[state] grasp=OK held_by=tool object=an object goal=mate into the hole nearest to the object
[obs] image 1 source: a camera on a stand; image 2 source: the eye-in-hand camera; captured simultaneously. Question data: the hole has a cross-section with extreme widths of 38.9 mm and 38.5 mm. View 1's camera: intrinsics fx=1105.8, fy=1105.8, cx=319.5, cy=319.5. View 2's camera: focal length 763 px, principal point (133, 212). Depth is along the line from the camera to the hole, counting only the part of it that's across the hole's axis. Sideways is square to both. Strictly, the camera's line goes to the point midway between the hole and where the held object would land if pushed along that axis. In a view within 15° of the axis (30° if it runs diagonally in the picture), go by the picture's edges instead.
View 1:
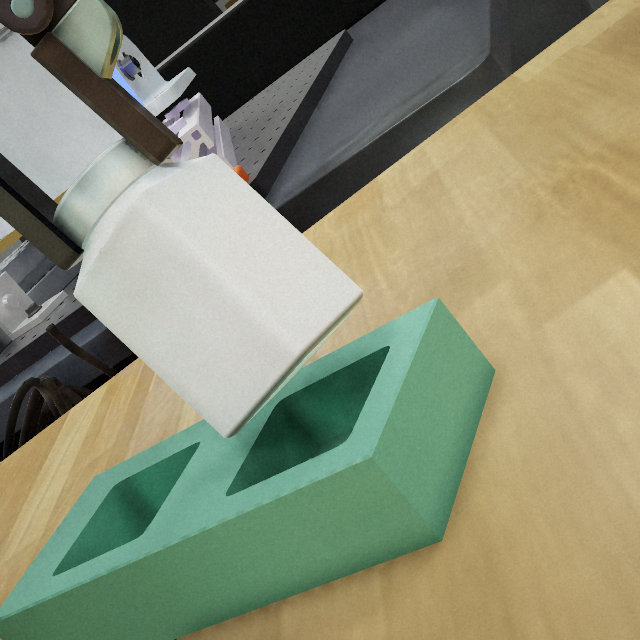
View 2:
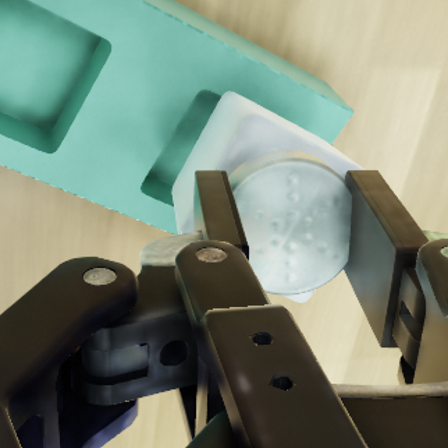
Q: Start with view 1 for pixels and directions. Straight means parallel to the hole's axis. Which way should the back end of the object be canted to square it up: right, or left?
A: It should be canted right.
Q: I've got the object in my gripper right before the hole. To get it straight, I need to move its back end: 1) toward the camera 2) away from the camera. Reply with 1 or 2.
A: 1
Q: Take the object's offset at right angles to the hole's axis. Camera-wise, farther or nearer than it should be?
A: Farther
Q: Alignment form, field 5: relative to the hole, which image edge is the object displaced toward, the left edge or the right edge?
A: Right edge
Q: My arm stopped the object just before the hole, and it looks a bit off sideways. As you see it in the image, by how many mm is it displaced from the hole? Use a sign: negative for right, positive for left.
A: -6.2 mm
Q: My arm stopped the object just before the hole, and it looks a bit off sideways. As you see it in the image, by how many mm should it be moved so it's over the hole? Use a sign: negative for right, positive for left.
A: +6.2 mm
